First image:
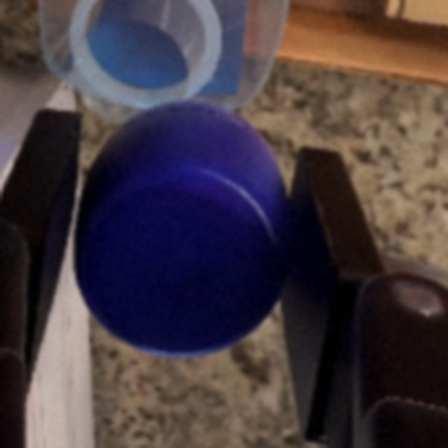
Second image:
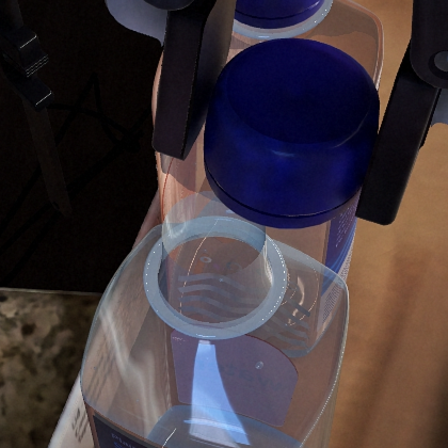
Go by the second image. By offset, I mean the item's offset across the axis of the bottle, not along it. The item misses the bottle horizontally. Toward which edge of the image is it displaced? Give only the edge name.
right
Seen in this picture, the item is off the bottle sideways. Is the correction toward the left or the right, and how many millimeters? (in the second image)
Toward the left, 13.6 mm
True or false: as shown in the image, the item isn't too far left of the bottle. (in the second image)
True
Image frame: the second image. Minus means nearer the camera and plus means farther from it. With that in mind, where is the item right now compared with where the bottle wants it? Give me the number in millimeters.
-6.5 mm
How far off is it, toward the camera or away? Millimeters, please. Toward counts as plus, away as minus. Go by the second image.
+6.5 mm
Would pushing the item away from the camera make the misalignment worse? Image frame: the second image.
No
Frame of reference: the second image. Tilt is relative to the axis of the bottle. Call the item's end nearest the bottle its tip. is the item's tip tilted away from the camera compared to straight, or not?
no
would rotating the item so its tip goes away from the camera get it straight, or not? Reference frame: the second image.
yes
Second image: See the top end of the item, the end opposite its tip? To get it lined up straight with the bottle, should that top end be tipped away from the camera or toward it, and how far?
Toward the camera, 4 degrees.
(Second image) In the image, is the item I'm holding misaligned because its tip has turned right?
No
